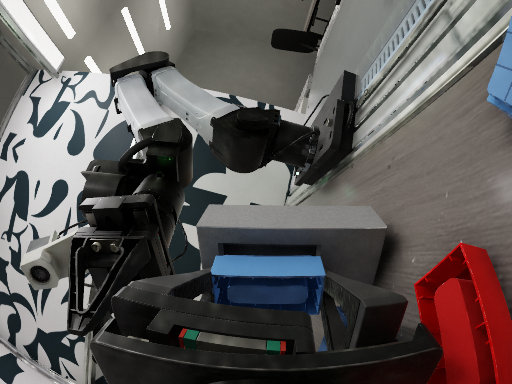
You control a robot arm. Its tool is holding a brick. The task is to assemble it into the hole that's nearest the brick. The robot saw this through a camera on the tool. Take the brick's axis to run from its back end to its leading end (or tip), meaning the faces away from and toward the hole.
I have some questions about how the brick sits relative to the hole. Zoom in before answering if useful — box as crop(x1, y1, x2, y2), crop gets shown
crop(180, 160, 360, 340)
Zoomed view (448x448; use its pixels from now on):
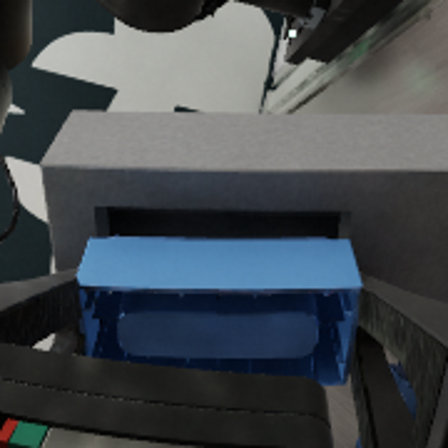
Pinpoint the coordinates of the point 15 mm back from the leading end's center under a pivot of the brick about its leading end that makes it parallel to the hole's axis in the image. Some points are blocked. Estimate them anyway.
[217, 316]
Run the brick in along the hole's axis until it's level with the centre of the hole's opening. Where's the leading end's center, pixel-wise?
[219, 270]
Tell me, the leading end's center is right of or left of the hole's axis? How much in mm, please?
0 mm
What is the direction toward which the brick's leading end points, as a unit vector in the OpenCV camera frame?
[0.06, -0.33, 0.94]
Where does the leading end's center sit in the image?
[219, 278]
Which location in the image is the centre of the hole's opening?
[221, 263]
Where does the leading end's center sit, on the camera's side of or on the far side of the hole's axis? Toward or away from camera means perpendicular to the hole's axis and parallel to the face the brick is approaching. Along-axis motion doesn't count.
Far side
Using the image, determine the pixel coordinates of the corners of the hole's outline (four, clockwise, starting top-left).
[93, 206], [352, 210], [338, 311], [104, 306]
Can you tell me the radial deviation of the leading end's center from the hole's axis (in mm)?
2
